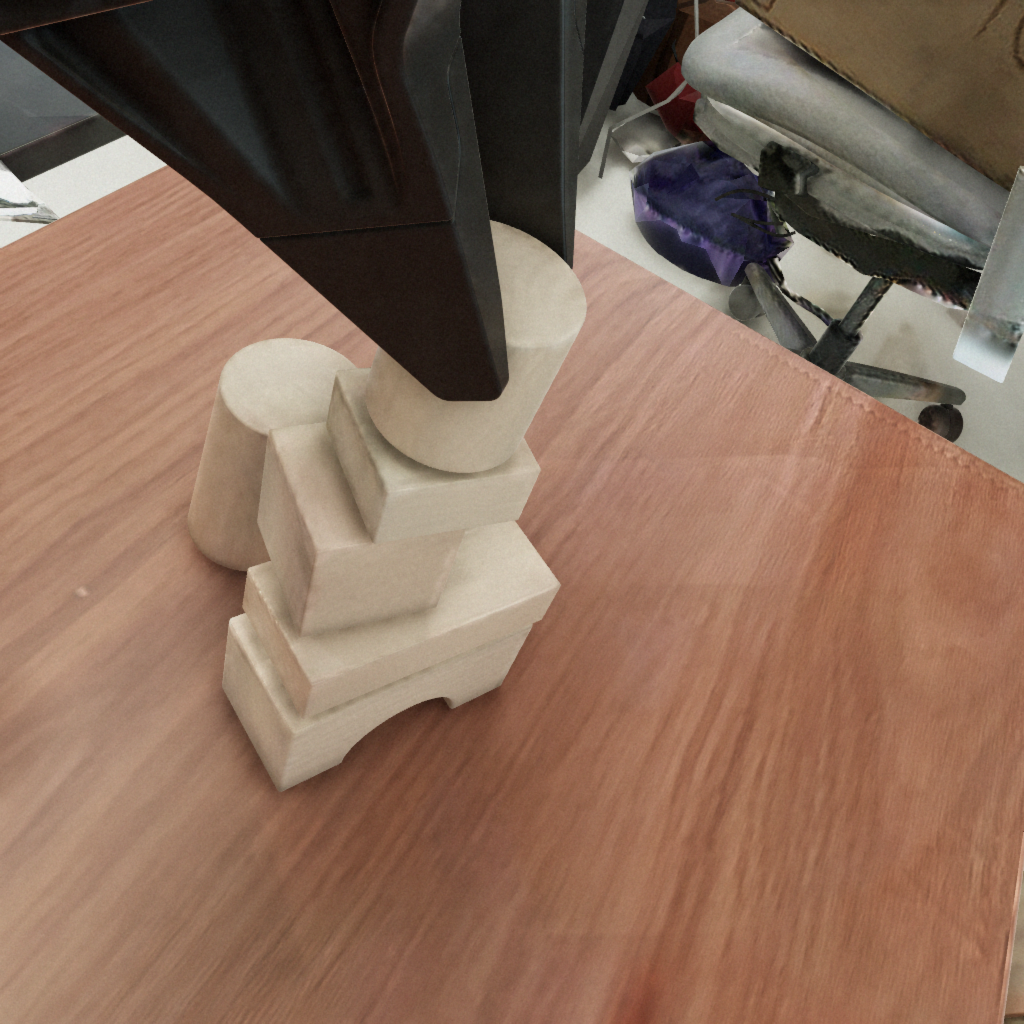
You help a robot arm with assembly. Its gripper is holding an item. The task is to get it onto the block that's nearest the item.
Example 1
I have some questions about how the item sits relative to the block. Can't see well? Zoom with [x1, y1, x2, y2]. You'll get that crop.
[270, 230, 620, 580]
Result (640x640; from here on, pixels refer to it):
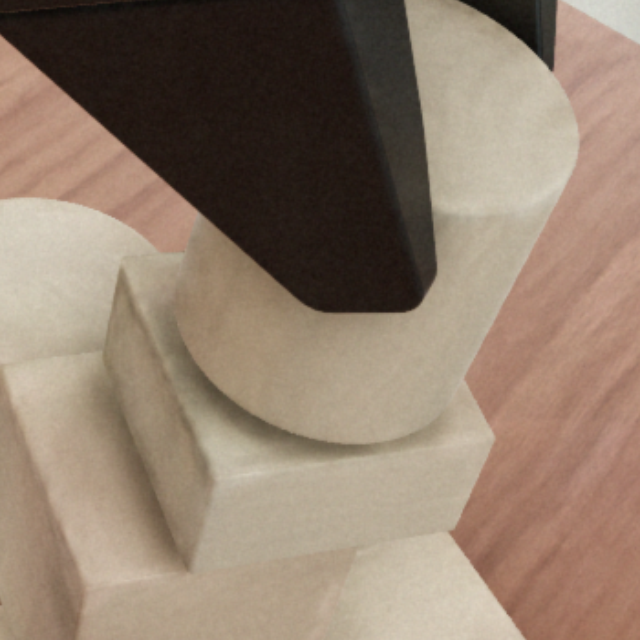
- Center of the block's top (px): [308, 345]
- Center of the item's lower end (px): [320, 328]
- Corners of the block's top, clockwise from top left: [118, 252], [388, 231], [499, 438], [213, 479]
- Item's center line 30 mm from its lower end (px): [422, 92]
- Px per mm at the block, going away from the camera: 7.1
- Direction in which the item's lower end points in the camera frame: [-0.34, 0.58, 0.74]
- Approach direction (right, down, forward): [-0.27, 0.62, 0.73]
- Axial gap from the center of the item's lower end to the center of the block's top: 2 mm
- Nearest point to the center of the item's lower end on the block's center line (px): [313, 328]
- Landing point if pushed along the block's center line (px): [314, 345]
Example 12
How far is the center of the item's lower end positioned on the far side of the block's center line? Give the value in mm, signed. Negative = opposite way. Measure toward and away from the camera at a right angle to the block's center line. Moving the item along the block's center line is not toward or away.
0
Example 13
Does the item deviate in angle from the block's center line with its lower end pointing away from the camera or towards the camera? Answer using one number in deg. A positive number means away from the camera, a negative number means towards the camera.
1
